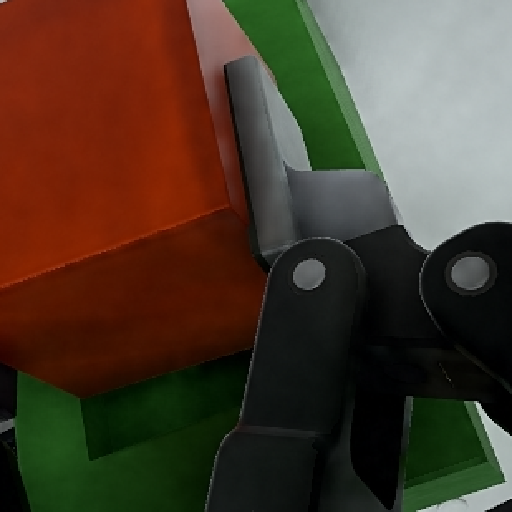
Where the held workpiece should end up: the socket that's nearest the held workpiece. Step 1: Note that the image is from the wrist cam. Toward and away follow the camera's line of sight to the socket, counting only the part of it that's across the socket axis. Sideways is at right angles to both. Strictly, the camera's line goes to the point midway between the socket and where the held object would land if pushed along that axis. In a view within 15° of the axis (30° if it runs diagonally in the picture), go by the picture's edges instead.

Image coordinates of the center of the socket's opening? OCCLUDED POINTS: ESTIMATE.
[186, 275]
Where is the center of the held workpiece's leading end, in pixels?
[182, 231]
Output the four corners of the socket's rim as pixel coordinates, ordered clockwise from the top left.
[50, 211], [273, 108], [363, 359], [89, 462]
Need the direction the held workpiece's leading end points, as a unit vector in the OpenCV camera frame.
[0.46, 0.48, 0.75]
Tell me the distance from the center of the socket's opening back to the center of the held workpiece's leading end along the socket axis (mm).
4.7 mm
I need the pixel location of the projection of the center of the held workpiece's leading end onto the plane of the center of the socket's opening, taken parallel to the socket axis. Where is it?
[192, 241]
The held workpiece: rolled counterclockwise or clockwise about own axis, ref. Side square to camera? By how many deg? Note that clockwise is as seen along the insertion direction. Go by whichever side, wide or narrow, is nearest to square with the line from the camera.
clockwise, 34°
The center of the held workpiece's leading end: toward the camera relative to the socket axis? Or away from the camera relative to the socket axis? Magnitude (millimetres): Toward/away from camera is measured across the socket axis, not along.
away, 4.0 mm
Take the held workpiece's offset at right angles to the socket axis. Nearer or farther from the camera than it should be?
farther
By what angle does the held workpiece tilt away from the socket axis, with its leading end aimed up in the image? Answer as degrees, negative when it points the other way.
+1
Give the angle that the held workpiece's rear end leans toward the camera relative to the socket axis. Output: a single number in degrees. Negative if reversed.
+1
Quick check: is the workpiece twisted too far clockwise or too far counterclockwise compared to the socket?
clockwise
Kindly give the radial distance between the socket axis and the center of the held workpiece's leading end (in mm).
7.0 mm
